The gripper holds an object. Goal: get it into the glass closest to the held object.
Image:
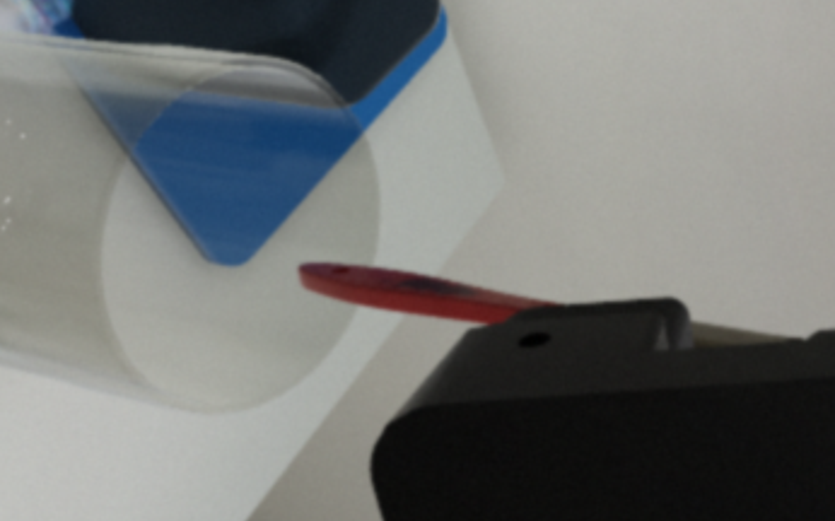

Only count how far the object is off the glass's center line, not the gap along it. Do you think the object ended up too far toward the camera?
No
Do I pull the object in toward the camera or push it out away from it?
Pull it in toward the camera, 10 mm.
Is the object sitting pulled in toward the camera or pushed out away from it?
Pushed out away from the camera, 10 mm.
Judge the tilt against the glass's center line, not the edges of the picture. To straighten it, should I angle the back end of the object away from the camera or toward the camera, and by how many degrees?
Away from the camera, 14 degrees
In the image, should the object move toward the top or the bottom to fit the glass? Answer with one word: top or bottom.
top
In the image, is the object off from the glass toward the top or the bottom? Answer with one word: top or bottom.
bottom
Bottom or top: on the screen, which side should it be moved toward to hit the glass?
top
